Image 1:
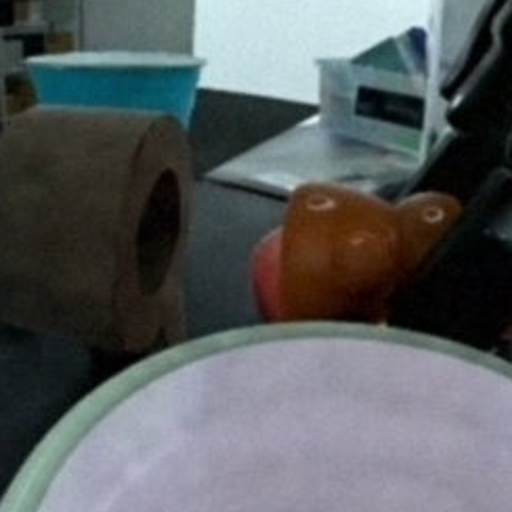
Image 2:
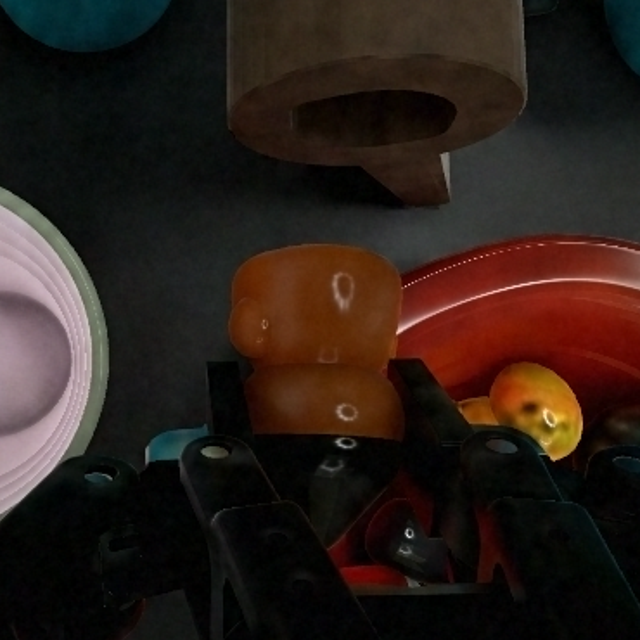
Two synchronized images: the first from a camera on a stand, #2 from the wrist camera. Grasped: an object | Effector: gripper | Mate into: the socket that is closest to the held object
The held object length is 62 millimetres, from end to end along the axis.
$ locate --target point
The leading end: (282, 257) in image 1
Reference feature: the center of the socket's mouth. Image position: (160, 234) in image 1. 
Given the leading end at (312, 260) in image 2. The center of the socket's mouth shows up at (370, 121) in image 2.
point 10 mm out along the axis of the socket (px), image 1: (195, 239)
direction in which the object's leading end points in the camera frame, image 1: [-0.94, -0.07, 0.33]
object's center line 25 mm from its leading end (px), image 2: (314, 371)
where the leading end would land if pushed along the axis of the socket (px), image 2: (309, 110)
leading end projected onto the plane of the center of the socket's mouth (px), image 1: (142, 234)
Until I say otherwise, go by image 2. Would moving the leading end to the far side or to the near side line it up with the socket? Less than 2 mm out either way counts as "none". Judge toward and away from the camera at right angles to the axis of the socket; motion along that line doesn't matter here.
far side
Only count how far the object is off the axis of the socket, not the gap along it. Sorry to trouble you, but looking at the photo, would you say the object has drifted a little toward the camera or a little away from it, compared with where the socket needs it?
toward
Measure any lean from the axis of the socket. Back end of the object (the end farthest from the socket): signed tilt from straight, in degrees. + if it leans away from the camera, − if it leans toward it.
-7°
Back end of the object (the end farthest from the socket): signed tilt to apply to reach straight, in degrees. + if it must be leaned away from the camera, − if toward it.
7°
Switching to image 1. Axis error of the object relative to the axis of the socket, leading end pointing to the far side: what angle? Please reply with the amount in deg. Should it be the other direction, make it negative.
4
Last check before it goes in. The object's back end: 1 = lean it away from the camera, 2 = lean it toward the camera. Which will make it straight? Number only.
1
